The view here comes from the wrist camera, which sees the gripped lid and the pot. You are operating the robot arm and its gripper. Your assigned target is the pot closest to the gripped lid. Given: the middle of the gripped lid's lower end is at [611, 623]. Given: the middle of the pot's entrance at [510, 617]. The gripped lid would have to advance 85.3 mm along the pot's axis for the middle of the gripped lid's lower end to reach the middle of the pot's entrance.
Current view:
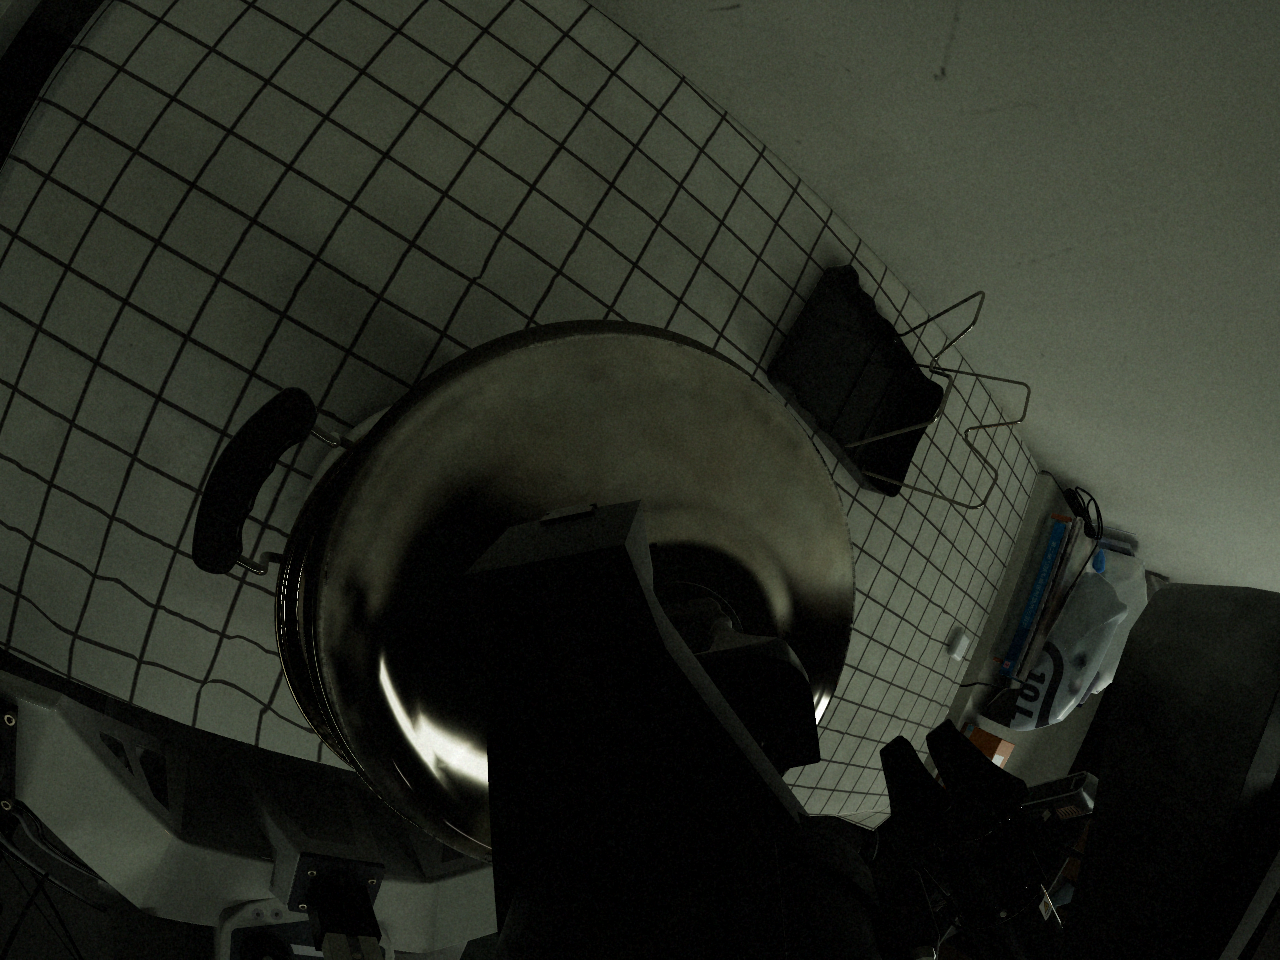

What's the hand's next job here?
Swing the gripped lid's rear end 7° right and 6° down in the image, pivoting on its leading end. Shift the gripped lid 10.2 mm left and 29.9 mm down in the image. Then slide it straight in.
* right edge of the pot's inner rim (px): [694, 577]
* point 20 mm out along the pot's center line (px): [524, 633]
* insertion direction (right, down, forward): [-0.52, -0.18, 0.84]
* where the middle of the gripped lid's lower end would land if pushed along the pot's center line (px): [525, 557]
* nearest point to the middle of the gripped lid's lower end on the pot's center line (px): [589, 700]
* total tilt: 9°
